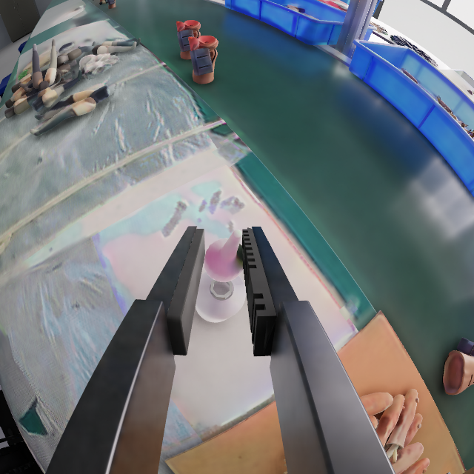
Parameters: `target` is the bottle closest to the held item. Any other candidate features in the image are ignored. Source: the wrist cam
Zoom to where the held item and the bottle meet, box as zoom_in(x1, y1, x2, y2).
zoom_in(180, 210, 300, 330)
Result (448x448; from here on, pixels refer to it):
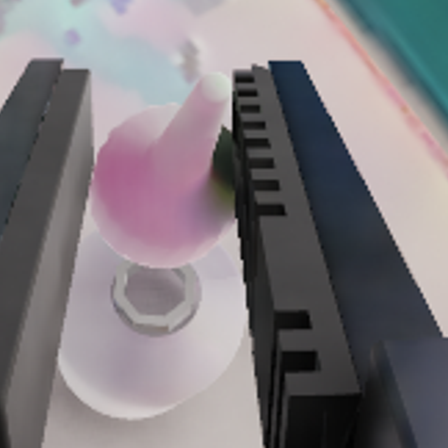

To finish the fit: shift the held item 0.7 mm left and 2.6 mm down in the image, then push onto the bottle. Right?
No. Tilt the held item's back end 6° left and 2° up in the image, pivoting on its leading end. Then make that move, and guide it straight on.
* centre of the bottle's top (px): [154, 285]
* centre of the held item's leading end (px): [159, 198]
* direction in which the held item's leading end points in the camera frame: [-0.17, 0.36, 0.92]
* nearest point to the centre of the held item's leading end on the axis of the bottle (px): [152, 220]
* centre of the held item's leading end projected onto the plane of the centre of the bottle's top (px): [159, 268]
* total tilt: 7°
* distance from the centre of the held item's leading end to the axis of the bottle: 2.7 mm
